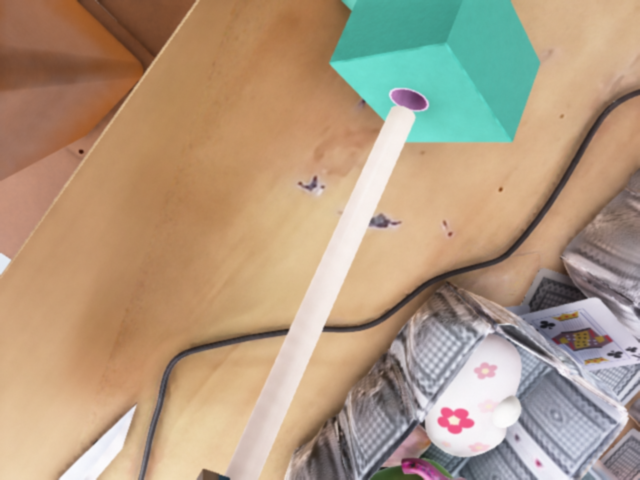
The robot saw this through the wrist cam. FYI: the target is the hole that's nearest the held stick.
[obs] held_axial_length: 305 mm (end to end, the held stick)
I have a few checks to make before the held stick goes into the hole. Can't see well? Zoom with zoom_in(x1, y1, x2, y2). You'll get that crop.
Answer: zoom_in(350, 40, 490, 180)
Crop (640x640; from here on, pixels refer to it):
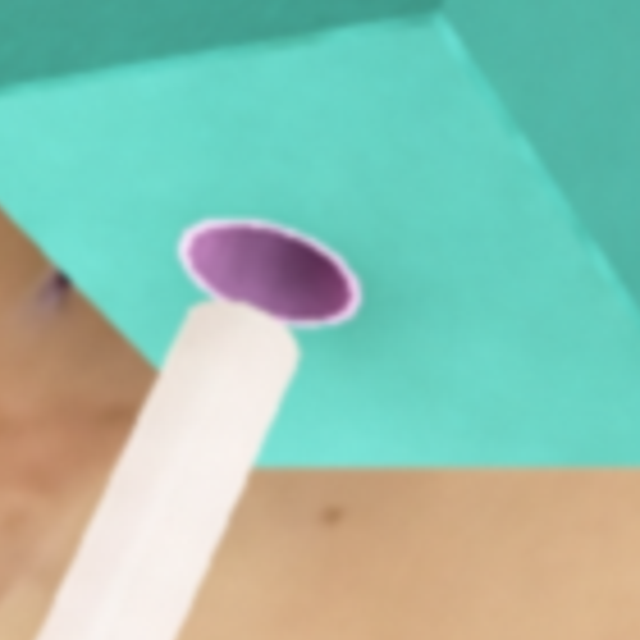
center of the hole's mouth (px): [268, 274]
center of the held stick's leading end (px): [242, 337]
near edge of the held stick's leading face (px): [255, 304]
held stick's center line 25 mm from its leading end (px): [143, 573]
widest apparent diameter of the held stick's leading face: 120 px
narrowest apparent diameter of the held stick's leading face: 69 px
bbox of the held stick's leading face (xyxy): [185, 297, 300, 376]
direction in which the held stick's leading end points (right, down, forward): [0.39, -0.88, 0.27]
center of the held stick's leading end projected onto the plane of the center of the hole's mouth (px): [269, 270]
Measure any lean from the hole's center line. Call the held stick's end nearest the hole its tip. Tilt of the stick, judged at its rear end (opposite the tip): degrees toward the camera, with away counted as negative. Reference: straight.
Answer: 6.1°
